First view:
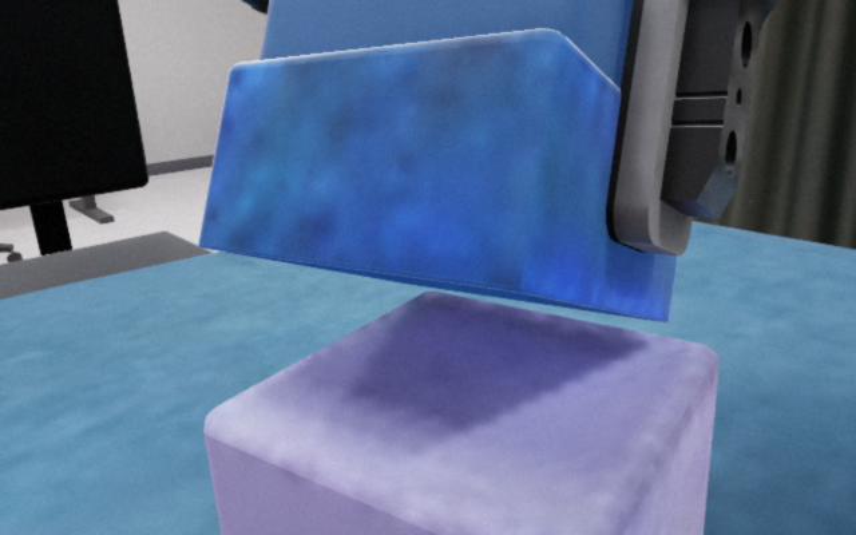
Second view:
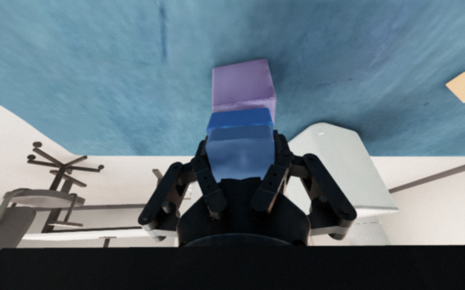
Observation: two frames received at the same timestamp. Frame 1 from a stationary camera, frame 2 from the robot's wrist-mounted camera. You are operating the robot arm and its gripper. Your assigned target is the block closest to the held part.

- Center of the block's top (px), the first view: (475, 374)
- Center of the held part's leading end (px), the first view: (445, 287)
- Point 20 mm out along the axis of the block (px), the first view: (472, 269)
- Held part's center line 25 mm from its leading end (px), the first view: (467, 151)
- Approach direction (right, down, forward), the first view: [0.04, 0.95, 0.31]
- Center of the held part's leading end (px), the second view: (242, 134)
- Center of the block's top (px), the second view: (246, 124)
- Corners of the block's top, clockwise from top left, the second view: (212, 109), (276, 99), (273, 135), (224, 141)
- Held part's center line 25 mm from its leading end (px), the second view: (242, 147)
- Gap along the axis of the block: 15.3 mm
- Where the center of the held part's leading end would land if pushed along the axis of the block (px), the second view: (241, 124)
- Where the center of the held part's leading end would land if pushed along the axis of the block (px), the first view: (448, 364)

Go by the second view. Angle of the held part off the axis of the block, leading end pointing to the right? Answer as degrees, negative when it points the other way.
3

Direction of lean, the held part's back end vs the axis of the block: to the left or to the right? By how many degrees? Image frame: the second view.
3° left

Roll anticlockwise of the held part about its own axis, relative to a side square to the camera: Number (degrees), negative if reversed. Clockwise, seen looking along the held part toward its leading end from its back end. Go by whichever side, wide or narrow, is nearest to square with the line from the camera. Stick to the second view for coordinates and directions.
6

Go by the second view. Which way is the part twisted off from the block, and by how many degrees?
Clockwise, 2°

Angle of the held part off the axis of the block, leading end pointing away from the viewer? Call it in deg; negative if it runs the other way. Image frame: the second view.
24

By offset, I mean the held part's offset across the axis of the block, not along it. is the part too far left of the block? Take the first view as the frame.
yes

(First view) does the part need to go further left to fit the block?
no

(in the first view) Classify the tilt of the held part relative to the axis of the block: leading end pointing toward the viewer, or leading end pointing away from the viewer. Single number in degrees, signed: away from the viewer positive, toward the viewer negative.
-21

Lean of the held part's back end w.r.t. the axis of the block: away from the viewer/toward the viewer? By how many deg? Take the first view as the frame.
21° away
